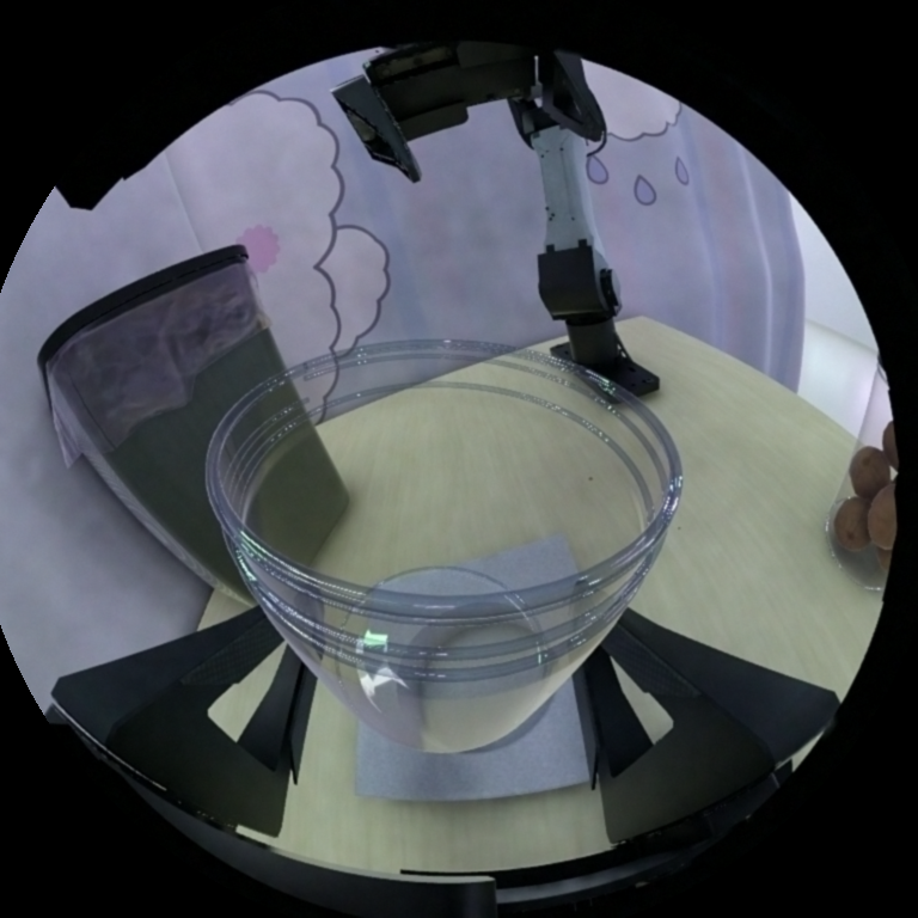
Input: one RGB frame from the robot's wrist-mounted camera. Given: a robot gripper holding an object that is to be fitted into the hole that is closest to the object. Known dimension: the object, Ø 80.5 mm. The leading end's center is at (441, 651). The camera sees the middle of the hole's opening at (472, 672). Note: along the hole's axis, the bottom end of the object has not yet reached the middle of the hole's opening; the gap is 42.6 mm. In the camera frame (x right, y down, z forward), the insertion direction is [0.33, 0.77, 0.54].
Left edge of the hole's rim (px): (396, 678)
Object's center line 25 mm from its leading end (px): (441, 621)
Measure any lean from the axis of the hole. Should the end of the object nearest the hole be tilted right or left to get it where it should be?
right
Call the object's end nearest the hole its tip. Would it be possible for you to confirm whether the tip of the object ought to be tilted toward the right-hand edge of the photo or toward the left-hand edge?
It ought to be tilted toward the right-hand edge.
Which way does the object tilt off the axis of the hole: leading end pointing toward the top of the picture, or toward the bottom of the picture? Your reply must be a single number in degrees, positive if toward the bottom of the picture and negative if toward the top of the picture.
1
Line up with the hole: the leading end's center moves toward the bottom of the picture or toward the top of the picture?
Up
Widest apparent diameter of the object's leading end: 199 px
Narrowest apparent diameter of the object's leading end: 173 px
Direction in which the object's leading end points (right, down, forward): [-0.05, 0.83, 0.56]
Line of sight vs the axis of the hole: 25°
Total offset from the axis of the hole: 4.9 mm
